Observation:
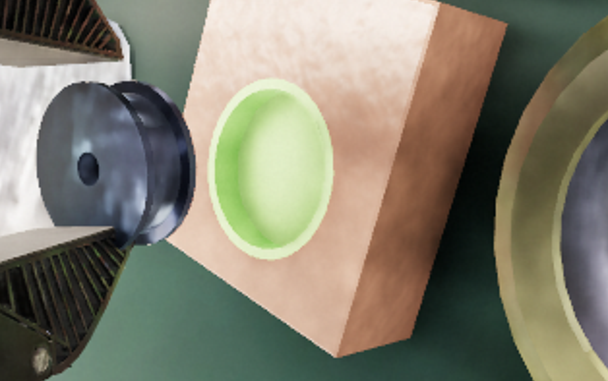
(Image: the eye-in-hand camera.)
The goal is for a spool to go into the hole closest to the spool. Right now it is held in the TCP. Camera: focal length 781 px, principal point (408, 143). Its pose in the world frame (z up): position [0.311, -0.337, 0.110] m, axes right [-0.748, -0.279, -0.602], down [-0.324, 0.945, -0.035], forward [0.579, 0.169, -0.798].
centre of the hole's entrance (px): (266, 168)
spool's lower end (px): (138, 162)
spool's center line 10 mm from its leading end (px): (103, 167)
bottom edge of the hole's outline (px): (264, 249)
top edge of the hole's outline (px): (268, 88)
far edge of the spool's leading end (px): (86, 162)
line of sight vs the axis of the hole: 47°
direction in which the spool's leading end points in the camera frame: [0.53, -0.08, 0.85]
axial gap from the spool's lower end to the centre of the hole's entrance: 31.1 mm
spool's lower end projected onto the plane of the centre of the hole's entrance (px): (236, 164)
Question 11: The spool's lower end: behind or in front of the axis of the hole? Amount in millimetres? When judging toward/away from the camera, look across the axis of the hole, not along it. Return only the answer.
behind, 12.3 mm
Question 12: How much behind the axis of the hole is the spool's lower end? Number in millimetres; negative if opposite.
12.3
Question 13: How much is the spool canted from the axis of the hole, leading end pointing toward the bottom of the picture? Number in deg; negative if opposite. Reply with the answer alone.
-7
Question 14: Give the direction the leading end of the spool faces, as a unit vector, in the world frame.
[0.12, -0.08, -0.99]
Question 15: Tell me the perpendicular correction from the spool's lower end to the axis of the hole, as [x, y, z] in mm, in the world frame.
[-11.9, -3.1, 0.0]
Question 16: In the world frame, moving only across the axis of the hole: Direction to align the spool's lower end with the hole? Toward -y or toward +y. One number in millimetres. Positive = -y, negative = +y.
3.1
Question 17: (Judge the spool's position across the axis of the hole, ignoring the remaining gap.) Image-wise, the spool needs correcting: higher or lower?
Lower
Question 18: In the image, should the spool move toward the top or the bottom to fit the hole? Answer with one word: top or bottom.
bottom
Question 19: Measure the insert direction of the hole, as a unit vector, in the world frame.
[0.00, 0.00, -1.00]
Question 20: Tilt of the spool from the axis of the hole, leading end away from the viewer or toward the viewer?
away
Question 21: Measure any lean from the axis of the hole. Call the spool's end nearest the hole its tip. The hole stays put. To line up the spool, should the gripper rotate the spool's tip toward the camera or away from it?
Rotate the tip 5° toward the camera.
